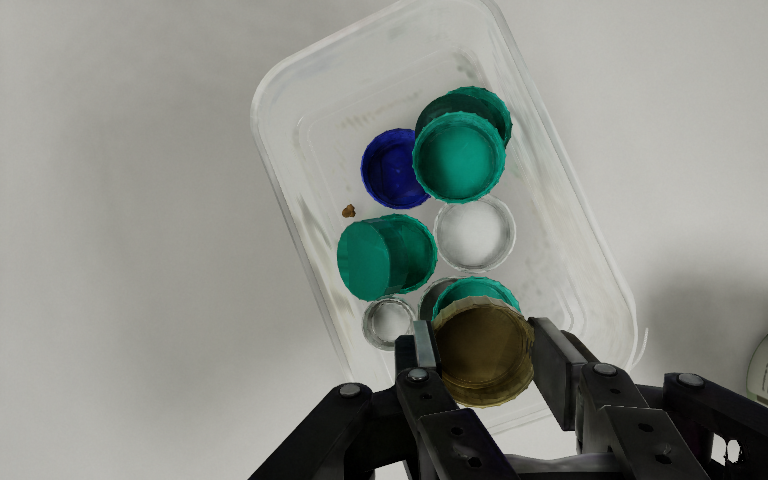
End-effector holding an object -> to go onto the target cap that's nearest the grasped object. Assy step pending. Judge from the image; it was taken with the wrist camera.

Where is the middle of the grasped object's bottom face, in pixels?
(476, 343)
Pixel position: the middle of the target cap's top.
(477, 321)
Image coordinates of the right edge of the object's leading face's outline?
(529, 342)
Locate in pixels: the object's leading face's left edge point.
(424, 344)
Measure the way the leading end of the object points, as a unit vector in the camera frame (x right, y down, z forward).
[0.02, -0.21, 0.98]
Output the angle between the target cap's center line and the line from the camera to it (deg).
10°
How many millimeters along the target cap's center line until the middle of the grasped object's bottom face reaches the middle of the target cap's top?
Unclear from nearly end-on: about 28 to 49 mm. A look from the side would settle it.
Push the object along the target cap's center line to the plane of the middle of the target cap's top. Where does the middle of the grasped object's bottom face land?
(471, 329)
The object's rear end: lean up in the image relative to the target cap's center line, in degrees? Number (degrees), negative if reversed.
-14
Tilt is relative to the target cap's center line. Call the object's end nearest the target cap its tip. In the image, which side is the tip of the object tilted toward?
Left
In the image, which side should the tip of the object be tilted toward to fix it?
Right
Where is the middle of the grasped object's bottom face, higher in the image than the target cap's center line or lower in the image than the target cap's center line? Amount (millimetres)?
Lower, 3.3 mm
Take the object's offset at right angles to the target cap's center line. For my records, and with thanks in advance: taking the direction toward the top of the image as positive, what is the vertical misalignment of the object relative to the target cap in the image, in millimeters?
-3.3 mm
